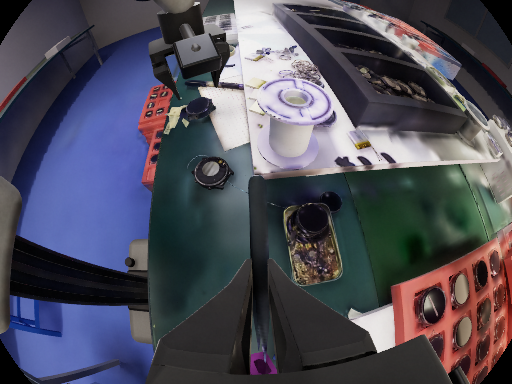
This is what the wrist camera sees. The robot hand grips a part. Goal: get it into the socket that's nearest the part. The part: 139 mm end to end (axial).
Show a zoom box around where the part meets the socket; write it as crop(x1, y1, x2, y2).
crop(200, 274, 310, 384)
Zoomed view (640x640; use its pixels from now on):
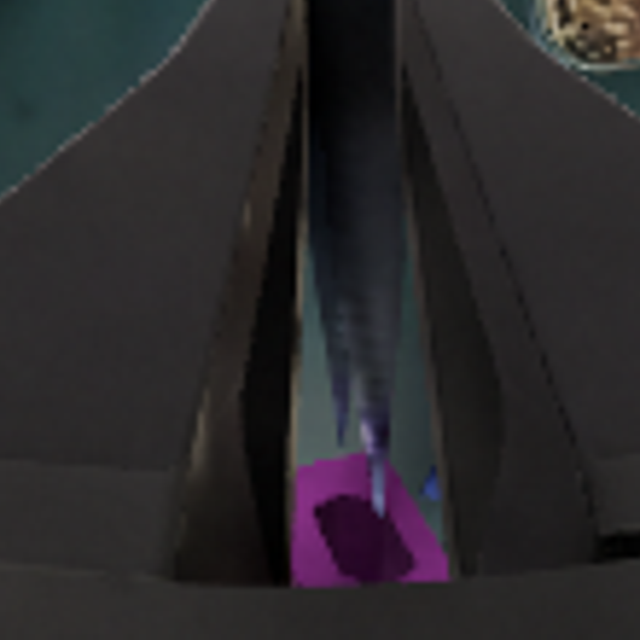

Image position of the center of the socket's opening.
(362, 538)

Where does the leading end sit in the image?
(360, 478)

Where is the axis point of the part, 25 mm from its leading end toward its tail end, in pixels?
(357, 373)

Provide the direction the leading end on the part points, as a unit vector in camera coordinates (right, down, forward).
[0.03, 0.99, 0.17]

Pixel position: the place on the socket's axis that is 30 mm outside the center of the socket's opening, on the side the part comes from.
(362, 391)

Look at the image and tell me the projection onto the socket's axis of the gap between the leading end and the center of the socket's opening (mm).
2.1 mm

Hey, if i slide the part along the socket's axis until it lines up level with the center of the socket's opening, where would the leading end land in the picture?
(360, 487)

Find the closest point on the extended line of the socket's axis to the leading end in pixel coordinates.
(362, 529)

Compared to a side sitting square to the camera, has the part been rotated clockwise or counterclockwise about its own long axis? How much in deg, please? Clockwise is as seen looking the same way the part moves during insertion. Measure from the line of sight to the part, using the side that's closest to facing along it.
counterclockwise, 22°

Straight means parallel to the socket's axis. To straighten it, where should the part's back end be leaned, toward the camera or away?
It should be leaned away from the camera.

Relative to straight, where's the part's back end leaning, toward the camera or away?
It's leaning toward the camera.

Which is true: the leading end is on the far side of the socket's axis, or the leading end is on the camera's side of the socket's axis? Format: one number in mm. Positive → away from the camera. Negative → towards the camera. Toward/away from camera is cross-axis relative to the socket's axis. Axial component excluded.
9.9

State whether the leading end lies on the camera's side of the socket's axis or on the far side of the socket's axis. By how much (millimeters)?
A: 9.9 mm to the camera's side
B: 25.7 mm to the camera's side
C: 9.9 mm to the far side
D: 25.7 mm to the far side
C
